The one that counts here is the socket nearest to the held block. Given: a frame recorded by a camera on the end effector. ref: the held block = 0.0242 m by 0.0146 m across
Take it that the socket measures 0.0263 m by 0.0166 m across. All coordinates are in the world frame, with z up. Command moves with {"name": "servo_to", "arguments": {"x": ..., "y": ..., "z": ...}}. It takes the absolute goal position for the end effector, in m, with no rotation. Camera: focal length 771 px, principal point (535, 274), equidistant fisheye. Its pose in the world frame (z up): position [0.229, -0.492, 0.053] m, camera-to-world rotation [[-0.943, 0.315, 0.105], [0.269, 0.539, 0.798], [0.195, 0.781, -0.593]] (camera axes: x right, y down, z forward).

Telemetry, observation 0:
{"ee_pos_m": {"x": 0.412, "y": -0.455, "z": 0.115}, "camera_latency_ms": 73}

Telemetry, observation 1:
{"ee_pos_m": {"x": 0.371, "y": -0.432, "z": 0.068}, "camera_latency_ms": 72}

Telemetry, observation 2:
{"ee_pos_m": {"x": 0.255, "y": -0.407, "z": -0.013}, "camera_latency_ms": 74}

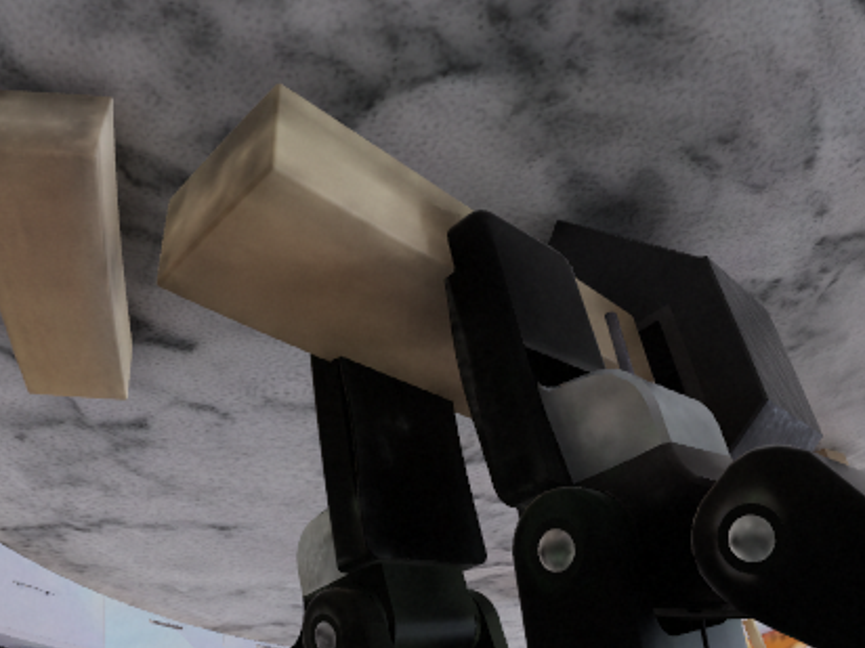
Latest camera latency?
74 ms

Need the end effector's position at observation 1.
{"x": 0.371, "y": -0.432, "z": 0.068}
